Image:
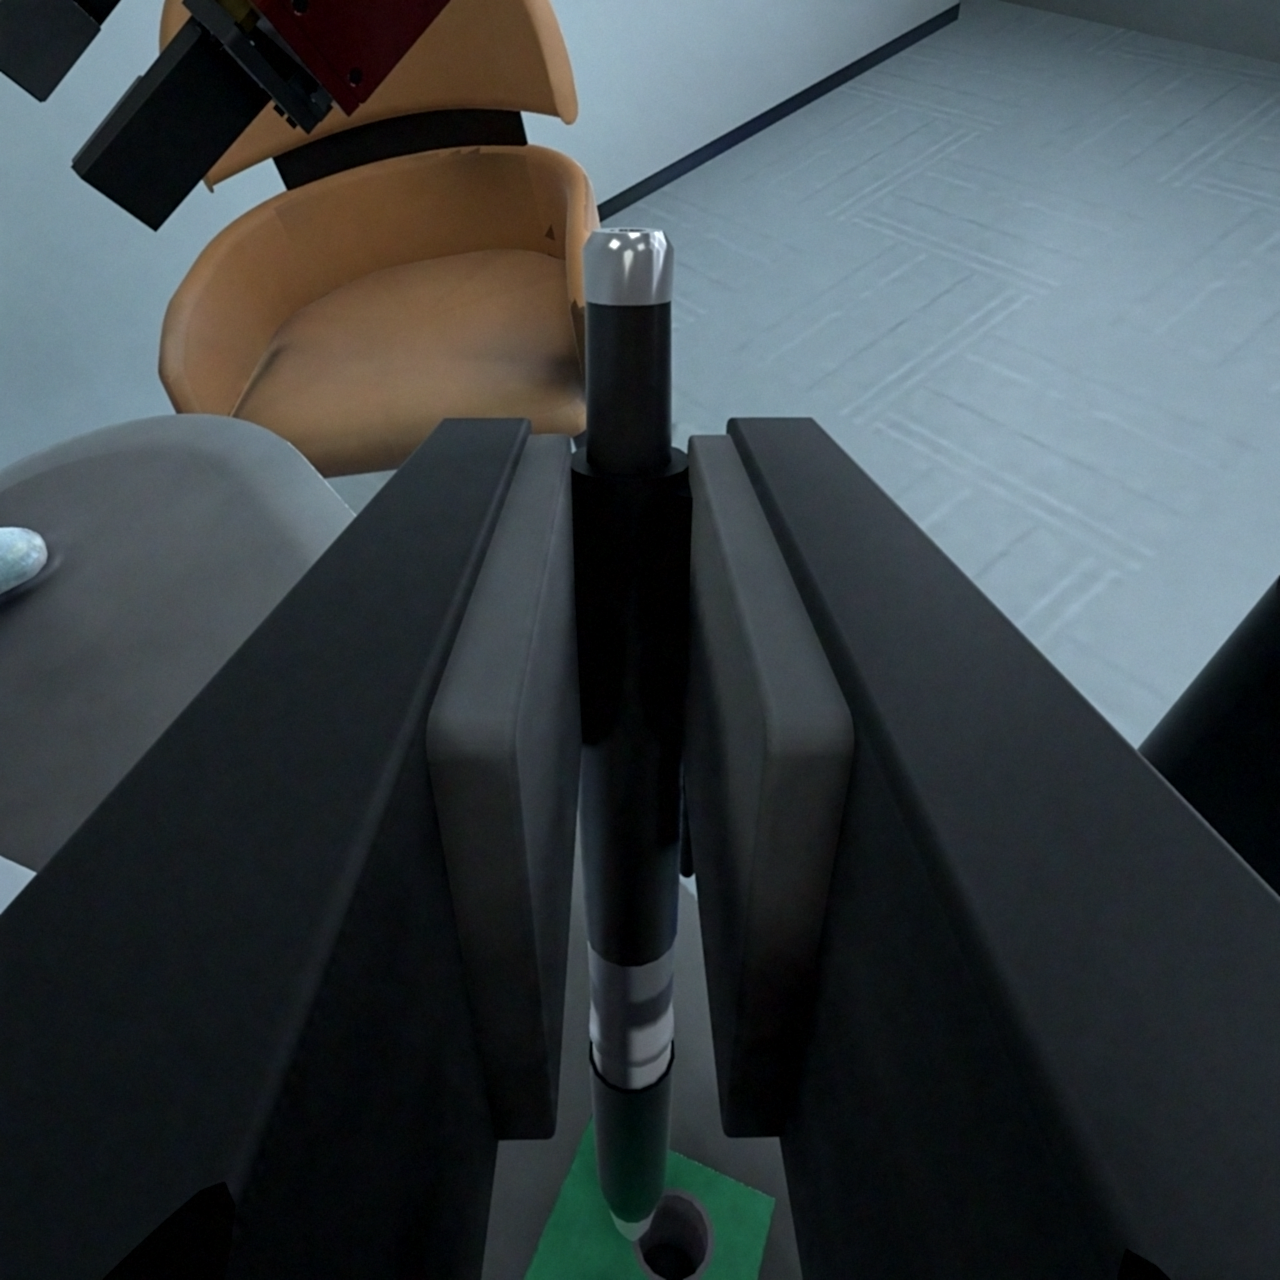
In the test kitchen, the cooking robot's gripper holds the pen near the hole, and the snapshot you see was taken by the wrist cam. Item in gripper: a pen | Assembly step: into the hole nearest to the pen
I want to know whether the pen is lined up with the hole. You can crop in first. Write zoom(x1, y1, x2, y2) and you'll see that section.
zoom(570, 1040, 810, 1280)
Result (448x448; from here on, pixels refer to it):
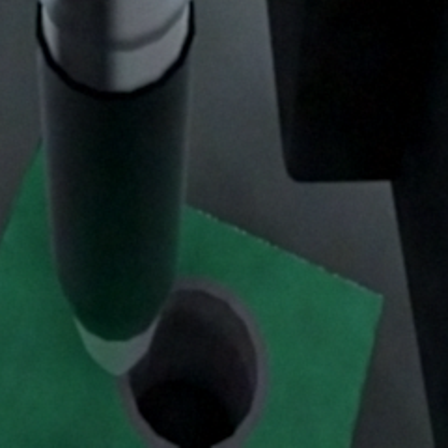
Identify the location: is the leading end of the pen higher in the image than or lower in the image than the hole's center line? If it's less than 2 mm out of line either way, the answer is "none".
none
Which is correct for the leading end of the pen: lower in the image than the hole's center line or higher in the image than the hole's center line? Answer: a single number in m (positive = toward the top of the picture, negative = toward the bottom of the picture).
-0.0004
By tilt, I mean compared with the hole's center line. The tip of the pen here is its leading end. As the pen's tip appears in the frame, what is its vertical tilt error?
Tip tilted down
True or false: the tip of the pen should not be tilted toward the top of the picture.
False
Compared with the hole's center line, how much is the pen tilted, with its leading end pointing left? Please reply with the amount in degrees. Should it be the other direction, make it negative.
-1
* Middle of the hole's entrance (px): (192, 366)
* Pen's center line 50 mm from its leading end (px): (115, 35)
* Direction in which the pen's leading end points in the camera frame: [0.00, 0.85, 0.53]
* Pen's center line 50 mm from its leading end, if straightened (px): (129, 138)
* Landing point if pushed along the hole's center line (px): (116, 372)
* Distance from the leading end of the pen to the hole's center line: 0.0068 m
